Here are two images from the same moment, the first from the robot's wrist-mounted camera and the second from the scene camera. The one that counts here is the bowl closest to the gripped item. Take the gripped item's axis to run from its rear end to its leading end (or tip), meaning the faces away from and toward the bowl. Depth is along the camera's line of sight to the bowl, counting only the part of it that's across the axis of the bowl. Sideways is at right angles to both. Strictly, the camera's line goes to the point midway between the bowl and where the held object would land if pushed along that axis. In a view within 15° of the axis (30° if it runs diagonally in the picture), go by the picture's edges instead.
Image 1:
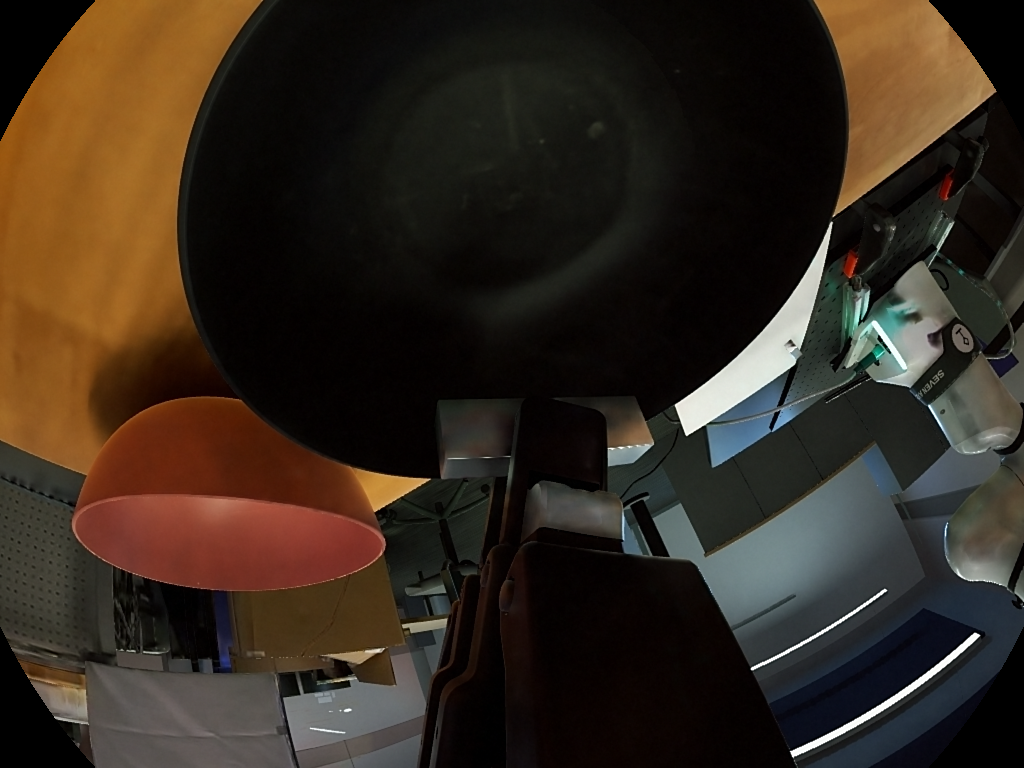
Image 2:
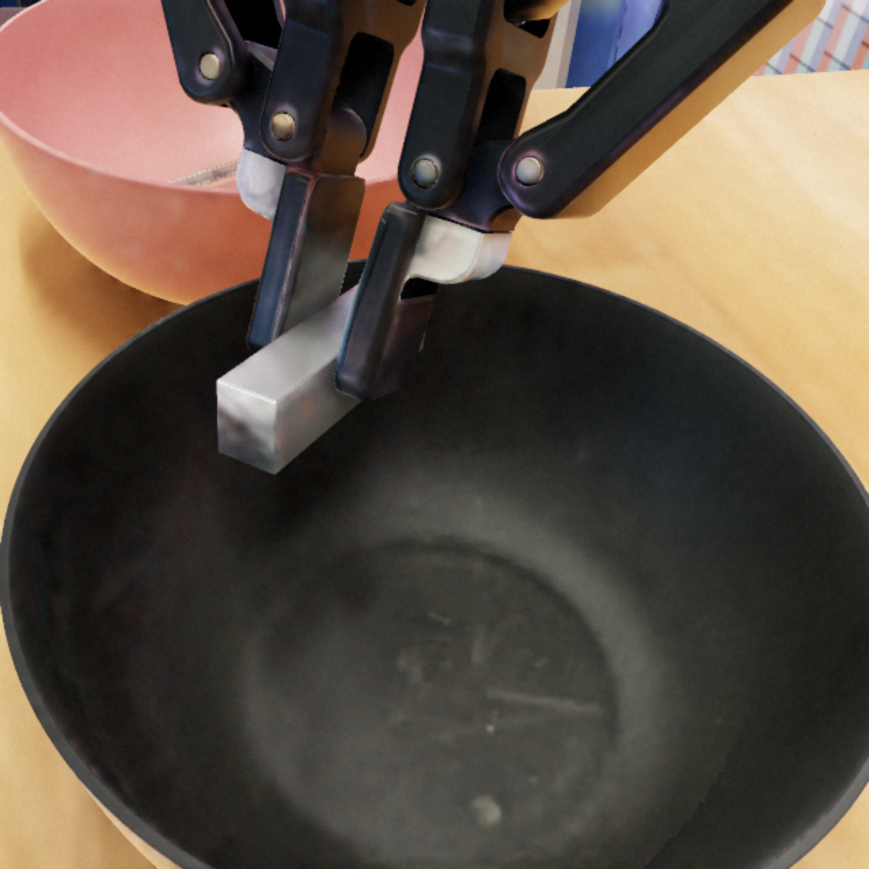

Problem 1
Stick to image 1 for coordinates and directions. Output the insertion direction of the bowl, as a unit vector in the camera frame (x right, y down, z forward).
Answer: [-0.32, -0.78, 0.55]
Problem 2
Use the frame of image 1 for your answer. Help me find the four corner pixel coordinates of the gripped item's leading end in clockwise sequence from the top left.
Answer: (438, 398), (635, 394), (616, 417), (433, 424)
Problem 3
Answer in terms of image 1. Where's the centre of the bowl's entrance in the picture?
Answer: (604, 302)
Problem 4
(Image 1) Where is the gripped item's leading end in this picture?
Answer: (539, 409)
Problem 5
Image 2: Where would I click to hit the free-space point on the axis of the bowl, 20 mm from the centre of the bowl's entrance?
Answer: (475, 423)
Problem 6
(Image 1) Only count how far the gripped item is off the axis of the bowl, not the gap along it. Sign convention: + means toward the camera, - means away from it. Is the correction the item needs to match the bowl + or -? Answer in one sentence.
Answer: The correction is +.
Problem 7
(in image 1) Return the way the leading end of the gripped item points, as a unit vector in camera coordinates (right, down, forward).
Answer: [-0.19, -0.82, 0.54]
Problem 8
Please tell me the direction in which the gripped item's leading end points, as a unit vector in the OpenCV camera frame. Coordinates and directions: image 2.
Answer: [-0.10, 0.81, 0.57]
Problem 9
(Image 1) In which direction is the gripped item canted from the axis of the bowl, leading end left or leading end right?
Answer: right
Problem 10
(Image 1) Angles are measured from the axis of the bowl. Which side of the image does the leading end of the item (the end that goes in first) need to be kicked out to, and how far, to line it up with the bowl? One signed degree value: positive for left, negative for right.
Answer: 8°
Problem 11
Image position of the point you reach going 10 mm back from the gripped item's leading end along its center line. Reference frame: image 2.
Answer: (331, 355)
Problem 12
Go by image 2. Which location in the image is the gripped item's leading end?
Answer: (329, 396)
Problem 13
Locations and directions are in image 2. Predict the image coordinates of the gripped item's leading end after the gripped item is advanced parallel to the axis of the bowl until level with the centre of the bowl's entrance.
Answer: (329, 410)
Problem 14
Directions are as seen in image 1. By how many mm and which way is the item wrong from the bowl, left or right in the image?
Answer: 27.2 mm left
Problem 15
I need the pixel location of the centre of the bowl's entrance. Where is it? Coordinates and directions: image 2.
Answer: (463, 498)
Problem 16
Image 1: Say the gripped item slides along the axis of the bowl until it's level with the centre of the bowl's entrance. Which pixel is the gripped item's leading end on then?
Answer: (535, 398)
